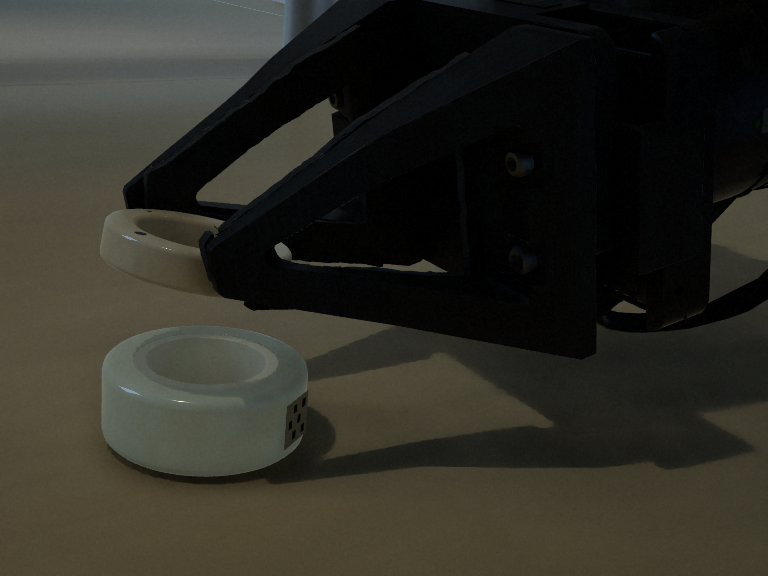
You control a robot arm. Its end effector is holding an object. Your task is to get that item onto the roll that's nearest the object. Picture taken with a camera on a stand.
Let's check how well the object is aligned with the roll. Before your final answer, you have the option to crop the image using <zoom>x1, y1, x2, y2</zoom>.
<zoom>0, 120, 450, 570</zoom>
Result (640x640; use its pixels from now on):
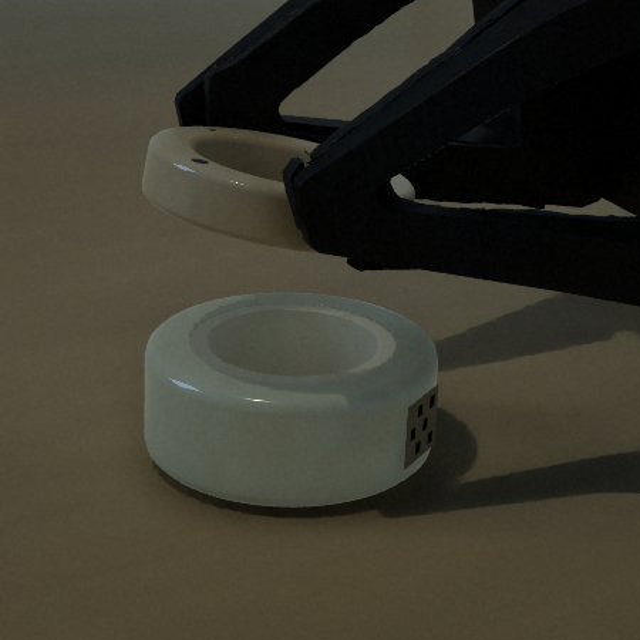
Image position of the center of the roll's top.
x=294, y=340
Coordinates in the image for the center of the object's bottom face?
x=275, y=214
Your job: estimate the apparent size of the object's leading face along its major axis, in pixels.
269
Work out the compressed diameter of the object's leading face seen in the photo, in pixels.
64
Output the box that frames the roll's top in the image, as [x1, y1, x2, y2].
[146, 289, 437, 401]
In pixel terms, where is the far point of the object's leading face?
x=275, y=184
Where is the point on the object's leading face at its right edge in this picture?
x=405, y=239
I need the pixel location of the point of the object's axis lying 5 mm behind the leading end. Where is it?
x=281, y=182
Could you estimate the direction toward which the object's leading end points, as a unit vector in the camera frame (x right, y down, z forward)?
[-0.23, 0.95, 0.22]
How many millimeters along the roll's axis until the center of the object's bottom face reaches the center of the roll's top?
20.7 mm
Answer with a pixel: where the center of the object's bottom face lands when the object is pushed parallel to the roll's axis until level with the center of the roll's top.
x=270, y=345
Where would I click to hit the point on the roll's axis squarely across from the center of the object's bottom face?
x=299, y=211
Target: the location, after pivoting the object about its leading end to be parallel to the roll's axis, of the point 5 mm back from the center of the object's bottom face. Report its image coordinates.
x=276, y=182
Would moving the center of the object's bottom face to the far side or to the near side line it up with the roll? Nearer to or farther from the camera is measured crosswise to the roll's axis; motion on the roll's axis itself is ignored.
Far side
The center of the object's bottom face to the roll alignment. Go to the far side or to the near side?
Far side
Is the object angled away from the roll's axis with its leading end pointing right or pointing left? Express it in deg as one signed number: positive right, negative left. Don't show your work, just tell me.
-9
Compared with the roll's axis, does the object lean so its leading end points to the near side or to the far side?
Near side
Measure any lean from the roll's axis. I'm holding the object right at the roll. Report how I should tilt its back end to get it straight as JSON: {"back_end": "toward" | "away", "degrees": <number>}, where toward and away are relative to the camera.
{"back_end": "toward", "degrees": 4}
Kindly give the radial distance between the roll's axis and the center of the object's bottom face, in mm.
3.9
